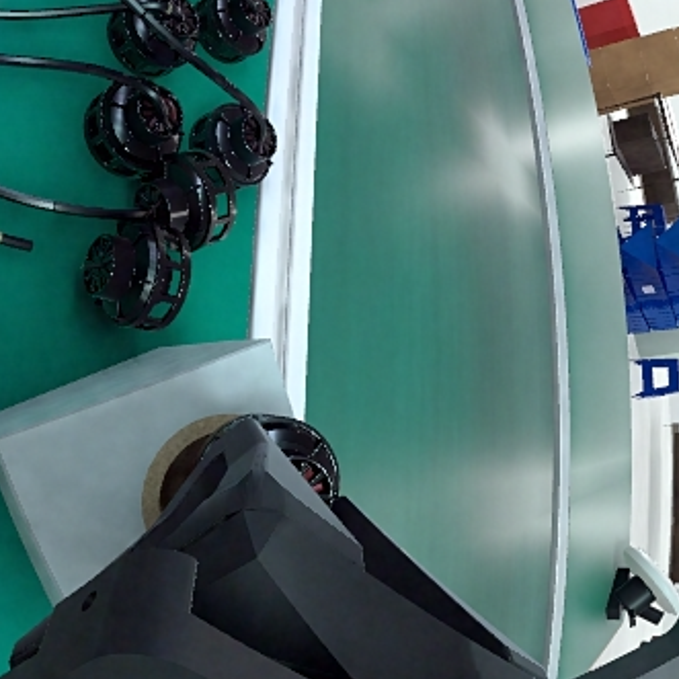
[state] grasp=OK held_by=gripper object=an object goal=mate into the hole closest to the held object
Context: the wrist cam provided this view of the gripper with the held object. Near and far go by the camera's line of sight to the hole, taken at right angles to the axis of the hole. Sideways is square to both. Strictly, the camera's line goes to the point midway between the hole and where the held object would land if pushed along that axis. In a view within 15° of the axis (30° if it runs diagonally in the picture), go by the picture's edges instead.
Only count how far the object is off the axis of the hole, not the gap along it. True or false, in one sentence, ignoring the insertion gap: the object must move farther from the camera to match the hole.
False, it must not move farther from the camera.
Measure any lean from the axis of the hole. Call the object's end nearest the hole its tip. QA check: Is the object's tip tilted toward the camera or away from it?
The tip is tilted 3° away from the camera.
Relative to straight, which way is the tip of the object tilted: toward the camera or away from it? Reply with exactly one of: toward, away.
away
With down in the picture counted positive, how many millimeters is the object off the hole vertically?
-9 mm
